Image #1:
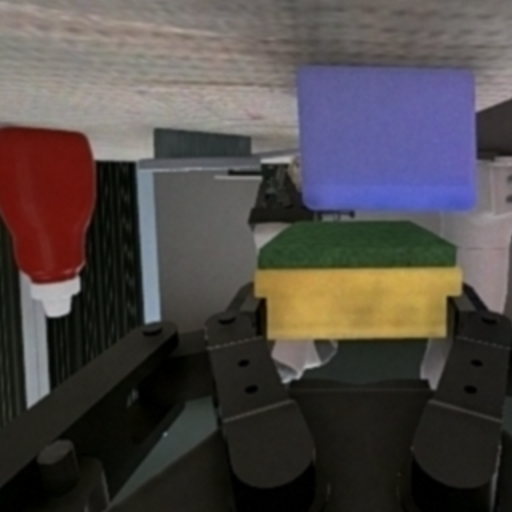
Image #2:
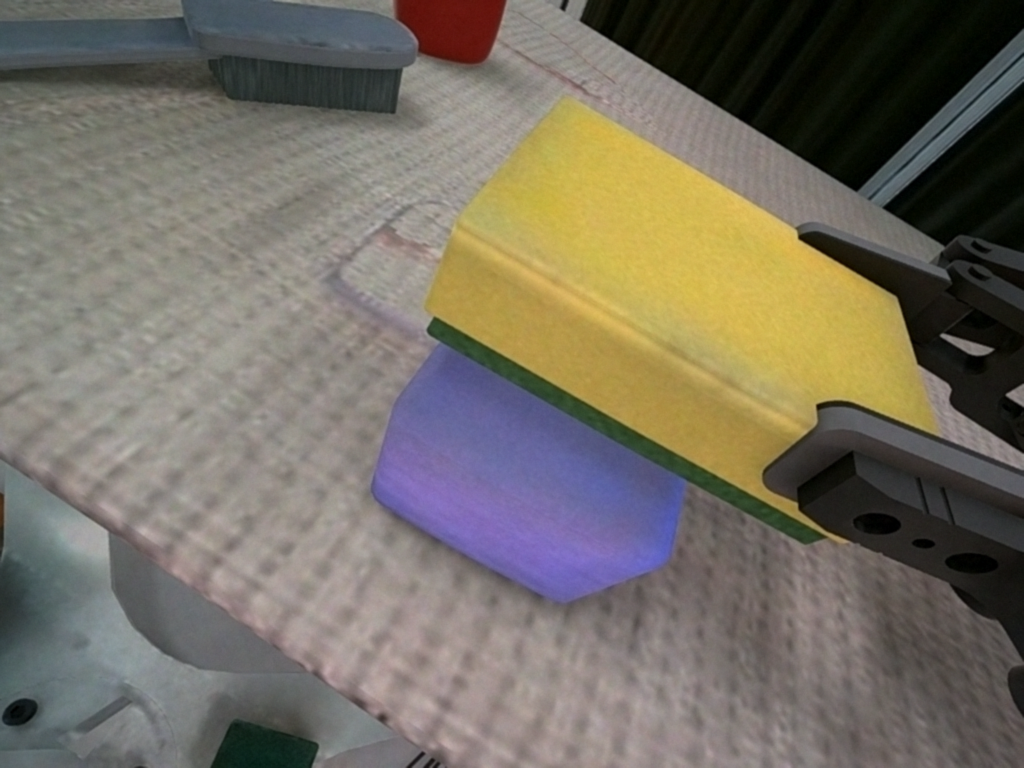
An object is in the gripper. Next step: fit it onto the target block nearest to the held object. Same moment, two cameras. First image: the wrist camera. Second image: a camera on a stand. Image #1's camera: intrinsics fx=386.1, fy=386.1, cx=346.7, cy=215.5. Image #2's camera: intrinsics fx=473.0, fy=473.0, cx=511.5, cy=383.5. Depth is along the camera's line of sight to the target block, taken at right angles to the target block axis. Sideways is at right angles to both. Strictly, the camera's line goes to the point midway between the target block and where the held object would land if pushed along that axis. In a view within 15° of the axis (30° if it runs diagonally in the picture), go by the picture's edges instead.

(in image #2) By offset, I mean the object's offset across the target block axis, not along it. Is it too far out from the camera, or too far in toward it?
Too far out from the camera, 16 mm.
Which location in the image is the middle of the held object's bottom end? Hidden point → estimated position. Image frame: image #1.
(354,230)
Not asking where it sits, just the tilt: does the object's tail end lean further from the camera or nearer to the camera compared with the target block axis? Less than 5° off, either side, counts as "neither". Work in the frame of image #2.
neither
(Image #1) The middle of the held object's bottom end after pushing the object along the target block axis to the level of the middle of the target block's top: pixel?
(354,207)
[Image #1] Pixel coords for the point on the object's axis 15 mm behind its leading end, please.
(354,263)
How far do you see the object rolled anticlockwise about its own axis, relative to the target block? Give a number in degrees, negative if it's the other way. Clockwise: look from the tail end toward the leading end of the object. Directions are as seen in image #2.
2
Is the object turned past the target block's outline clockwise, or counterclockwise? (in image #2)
counterclockwise
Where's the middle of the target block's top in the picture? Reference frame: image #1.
(382,206)
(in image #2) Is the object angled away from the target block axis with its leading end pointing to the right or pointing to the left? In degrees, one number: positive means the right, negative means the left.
-1
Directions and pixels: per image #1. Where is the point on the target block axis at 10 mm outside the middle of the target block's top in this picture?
(381,227)
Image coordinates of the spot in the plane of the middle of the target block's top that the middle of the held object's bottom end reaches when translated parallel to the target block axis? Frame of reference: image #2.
(623,368)
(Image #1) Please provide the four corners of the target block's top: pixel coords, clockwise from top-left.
(313,202), (433,203), (480,212), (306,211)
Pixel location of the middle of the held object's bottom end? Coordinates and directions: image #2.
(644,345)
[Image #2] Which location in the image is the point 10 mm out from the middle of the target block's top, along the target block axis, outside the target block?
(596,359)
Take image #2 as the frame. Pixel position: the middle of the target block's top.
(578,382)
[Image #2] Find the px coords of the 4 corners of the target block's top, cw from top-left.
(514,252), (706,367), (671,571), (390,405)
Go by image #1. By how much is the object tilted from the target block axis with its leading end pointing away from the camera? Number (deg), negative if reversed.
0
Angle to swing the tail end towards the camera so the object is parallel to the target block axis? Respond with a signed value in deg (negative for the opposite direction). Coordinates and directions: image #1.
0
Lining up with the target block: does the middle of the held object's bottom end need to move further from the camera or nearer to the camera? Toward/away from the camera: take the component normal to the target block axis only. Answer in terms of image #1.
Further
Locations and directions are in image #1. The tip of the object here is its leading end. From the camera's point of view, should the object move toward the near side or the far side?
Toward the far side.
